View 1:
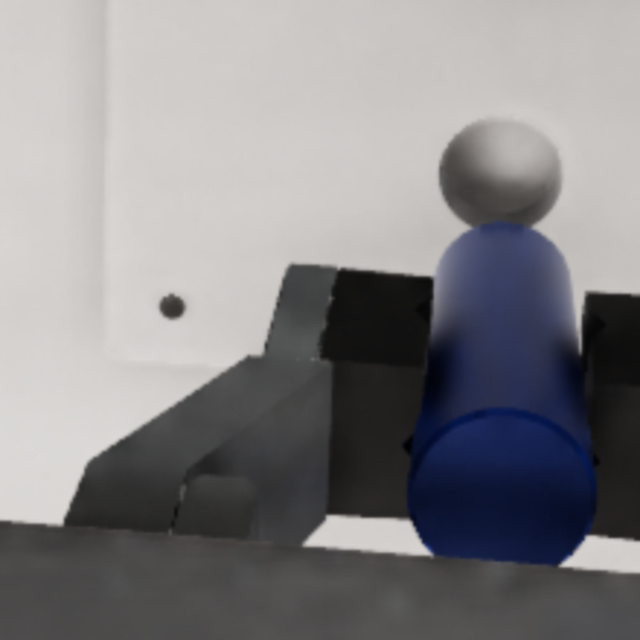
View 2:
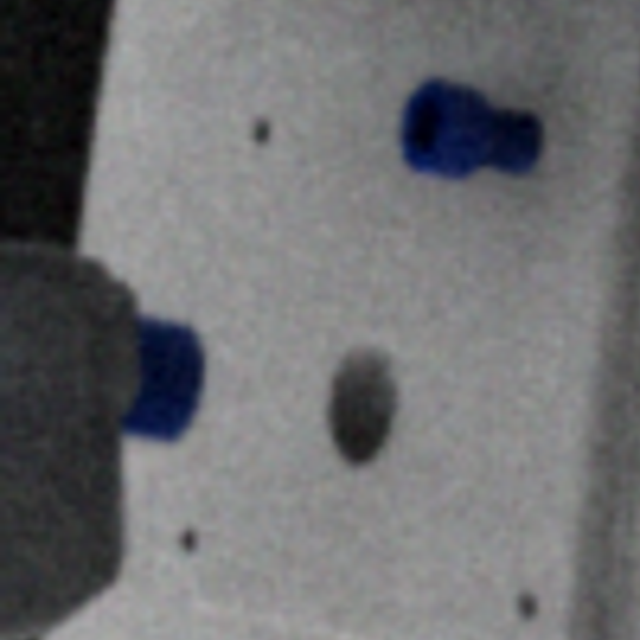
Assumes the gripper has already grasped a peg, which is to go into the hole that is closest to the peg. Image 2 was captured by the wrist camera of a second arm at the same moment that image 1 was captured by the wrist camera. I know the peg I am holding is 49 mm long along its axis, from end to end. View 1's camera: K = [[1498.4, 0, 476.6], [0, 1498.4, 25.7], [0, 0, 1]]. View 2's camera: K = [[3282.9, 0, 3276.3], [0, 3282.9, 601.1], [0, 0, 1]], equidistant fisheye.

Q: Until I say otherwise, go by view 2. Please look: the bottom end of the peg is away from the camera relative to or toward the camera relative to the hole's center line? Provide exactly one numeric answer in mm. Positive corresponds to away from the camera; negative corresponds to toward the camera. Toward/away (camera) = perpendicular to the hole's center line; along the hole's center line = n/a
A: 0.3
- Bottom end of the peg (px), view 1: [502, 286]
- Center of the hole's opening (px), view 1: [501, 175]
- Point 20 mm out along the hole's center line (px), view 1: [503, 232]
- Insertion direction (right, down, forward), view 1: [0.00, -0.26, 0.97]
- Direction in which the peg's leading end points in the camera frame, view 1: [0.02, -0.19, 0.98]
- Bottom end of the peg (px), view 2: [176, 383]
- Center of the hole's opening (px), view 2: [361, 402]
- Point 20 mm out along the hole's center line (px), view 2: [260, 391]
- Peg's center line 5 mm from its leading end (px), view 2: [149, 378]
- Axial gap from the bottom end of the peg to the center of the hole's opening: 35.8 mm
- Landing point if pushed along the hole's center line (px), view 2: [360, 403]
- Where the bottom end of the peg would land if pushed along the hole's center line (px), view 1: [498, 176]
